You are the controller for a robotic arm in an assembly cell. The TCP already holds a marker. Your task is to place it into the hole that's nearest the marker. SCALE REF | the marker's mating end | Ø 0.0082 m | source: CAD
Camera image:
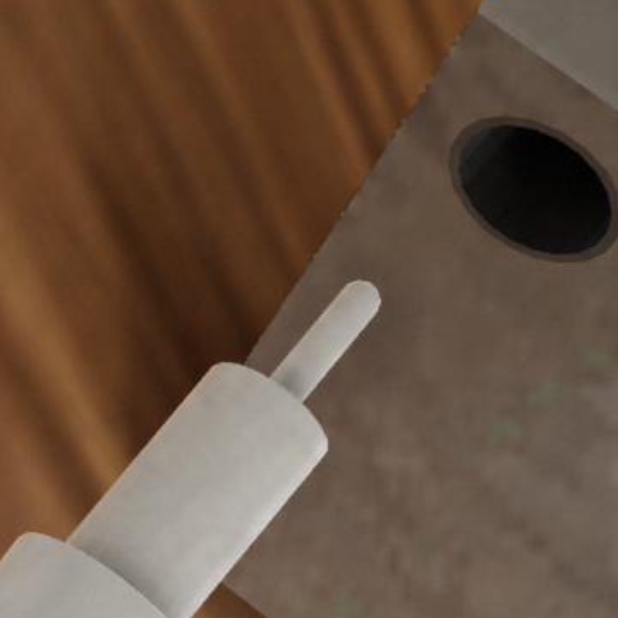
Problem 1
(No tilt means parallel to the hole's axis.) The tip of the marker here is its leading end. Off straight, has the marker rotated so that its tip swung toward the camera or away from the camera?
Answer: Toward the camera
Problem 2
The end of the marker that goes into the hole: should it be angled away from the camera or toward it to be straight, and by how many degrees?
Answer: Away from the camera, 7°
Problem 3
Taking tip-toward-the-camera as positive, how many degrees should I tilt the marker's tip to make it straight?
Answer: -7 degrees
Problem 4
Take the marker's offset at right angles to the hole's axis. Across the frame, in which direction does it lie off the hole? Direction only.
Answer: left
